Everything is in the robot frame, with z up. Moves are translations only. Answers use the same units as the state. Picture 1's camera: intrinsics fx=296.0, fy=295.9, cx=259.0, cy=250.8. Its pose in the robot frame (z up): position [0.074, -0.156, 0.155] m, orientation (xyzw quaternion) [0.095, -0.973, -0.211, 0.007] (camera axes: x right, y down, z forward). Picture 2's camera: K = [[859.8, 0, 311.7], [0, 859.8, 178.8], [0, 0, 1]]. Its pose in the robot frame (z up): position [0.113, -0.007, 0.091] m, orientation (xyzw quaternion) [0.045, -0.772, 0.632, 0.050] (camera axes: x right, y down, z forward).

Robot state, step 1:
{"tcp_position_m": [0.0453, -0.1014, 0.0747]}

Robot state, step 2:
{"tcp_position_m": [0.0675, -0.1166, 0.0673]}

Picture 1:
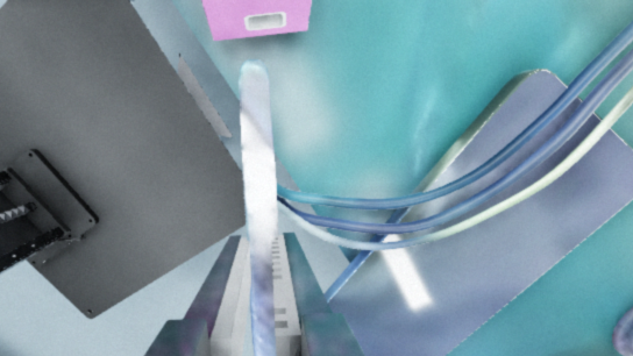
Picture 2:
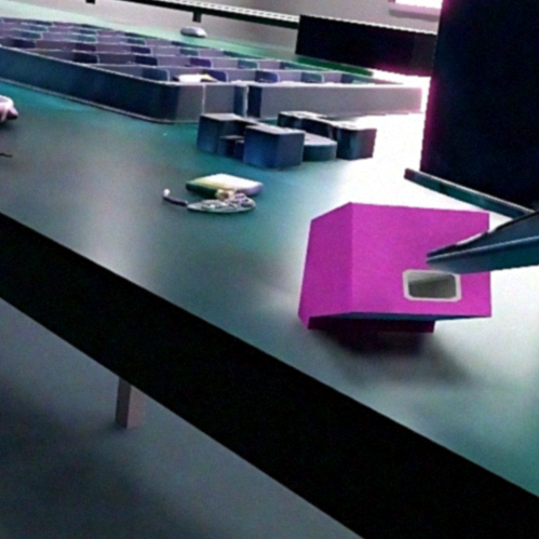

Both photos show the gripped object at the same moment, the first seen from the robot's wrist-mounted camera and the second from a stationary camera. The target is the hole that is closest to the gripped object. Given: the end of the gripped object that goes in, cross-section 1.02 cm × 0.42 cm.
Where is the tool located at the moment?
[0.0675, -0.1166, 0.0673]
